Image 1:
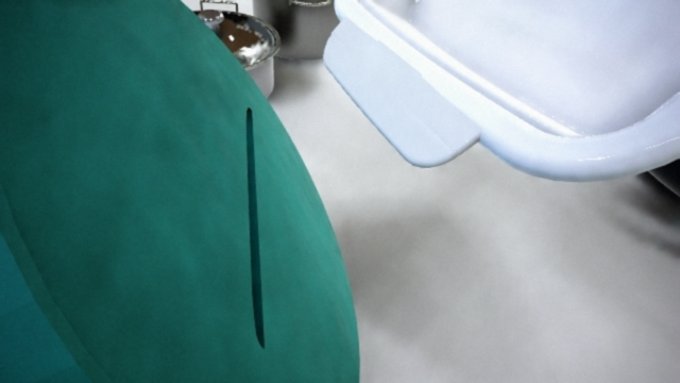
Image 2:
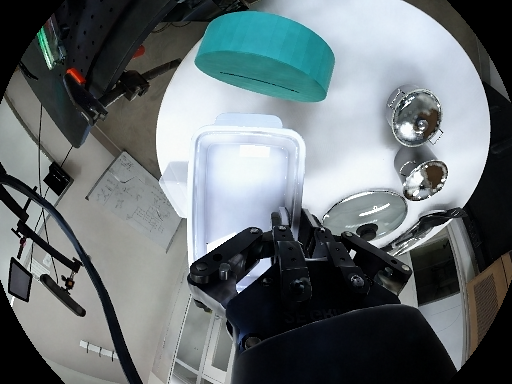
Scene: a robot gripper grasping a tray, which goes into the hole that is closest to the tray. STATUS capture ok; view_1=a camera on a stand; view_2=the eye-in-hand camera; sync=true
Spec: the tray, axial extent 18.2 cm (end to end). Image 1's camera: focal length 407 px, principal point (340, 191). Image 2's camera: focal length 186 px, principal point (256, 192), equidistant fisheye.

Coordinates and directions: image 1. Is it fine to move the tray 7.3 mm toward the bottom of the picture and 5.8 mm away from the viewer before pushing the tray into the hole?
No. Tilt the tray's back end 17° toward the bottom of the picture, pivoting on its leading end. Then make that move, and guide it straight in.
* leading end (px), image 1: (357, 106)
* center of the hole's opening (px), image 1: (252, 195)
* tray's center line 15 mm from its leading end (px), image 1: (409, 55)
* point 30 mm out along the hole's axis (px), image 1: (360, 141)
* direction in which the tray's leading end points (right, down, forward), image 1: [-0.71, 0.67, 0.21]
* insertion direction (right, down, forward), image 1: [-0.89, 0.42, 0.21]
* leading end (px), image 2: (249, 113)
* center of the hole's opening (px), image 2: (259, 80)
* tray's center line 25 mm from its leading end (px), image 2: (246, 141)
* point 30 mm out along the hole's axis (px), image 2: (250, 110)
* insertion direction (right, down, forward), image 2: [0.27, -0.91, -0.31]
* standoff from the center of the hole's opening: 33.3 mm
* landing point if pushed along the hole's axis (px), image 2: (259, 78)
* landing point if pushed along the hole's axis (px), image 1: (229, 172)

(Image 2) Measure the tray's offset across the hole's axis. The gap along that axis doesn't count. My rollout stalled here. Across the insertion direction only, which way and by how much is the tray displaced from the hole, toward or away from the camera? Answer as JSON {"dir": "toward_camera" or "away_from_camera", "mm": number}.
{"dir": "toward_camera", "mm": 9.2}

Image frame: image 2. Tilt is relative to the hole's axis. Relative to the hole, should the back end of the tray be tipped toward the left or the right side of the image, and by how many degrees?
Toward the left side, 11 degrees

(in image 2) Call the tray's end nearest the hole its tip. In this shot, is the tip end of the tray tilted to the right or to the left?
It's tilted to the left.
